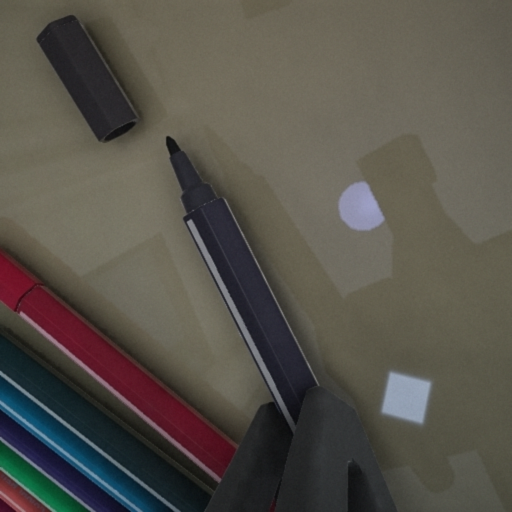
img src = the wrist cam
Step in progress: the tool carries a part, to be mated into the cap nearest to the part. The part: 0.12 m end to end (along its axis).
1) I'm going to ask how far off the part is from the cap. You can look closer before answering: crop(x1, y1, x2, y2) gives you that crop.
crop(40, 10, 350, 320)
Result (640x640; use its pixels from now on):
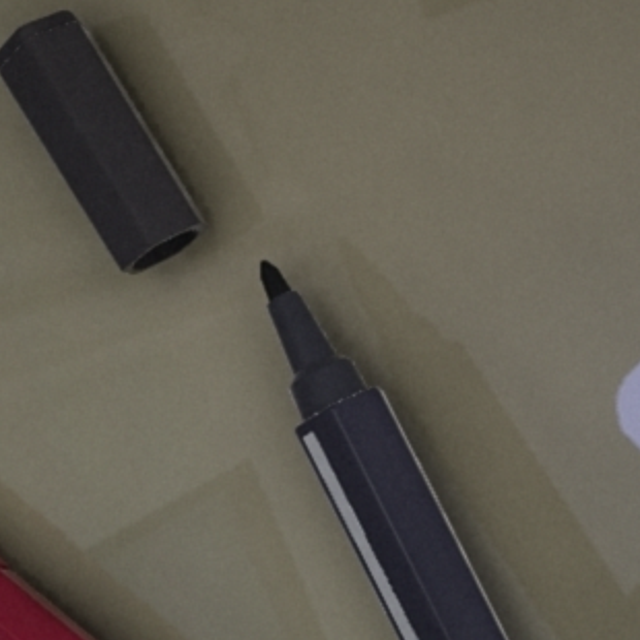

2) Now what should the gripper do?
Swing the part's back end 4.5 degrees right and 5.8 degrees away from the camera, pivoting on its leading end. Shift the part 8 mm left and 9 mm away from the camera. Then guide it straight in.

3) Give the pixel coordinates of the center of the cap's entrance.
(165, 249)

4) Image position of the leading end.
(262, 259)

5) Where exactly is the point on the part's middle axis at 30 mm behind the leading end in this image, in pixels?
(391, 514)

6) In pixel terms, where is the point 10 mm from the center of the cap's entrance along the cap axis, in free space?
(213, 327)

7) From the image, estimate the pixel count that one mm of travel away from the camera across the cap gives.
2.0

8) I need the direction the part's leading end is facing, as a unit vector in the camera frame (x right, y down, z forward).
[-0.45, -0.89, 0.01]

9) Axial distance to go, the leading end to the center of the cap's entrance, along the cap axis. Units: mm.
8 mm

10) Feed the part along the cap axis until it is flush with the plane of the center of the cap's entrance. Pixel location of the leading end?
(223, 195)
